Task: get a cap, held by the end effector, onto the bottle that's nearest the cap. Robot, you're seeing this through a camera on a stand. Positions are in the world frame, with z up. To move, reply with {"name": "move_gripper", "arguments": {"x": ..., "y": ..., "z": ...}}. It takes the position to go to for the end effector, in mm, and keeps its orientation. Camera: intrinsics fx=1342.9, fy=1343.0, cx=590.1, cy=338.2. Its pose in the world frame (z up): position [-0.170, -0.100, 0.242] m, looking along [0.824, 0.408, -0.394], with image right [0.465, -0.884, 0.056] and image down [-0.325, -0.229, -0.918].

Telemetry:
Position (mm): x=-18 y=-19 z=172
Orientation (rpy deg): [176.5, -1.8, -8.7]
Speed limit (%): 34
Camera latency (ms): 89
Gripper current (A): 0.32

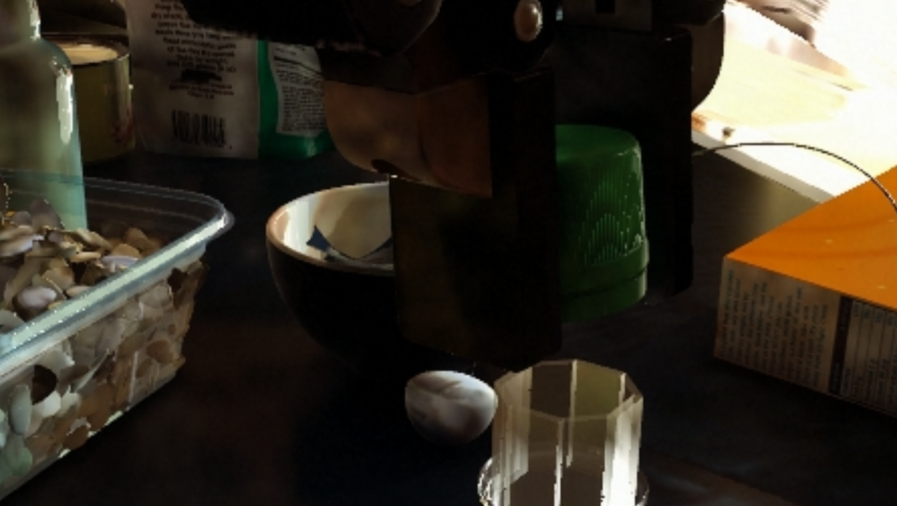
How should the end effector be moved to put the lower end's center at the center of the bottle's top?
{"name": "move_gripper", "arguments": {"x": -19, "y": -22, "z": 159}}
